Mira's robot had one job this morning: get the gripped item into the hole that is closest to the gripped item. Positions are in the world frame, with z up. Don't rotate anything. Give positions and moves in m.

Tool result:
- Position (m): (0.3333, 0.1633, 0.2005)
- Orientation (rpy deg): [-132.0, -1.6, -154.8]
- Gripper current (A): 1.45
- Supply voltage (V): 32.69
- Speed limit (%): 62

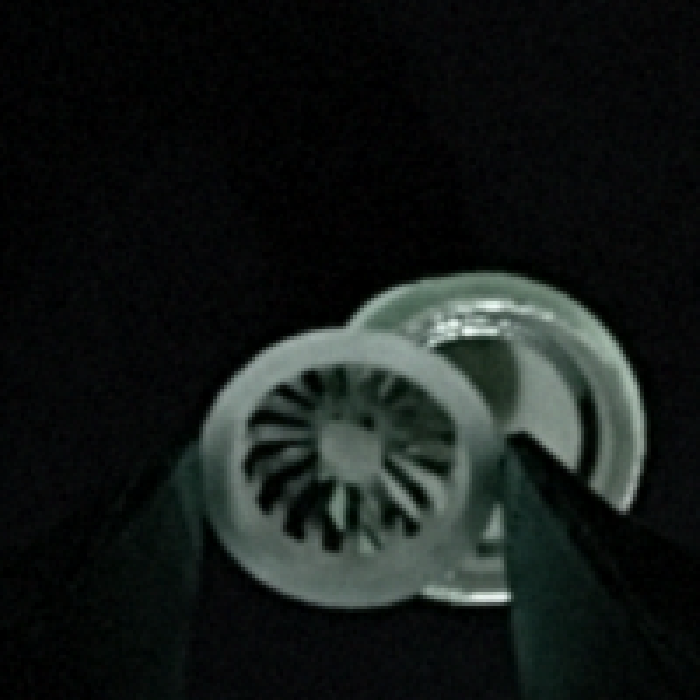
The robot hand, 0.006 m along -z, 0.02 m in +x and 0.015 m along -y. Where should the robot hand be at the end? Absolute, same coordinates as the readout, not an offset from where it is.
(0.3533, 0.1483, 0.1945)
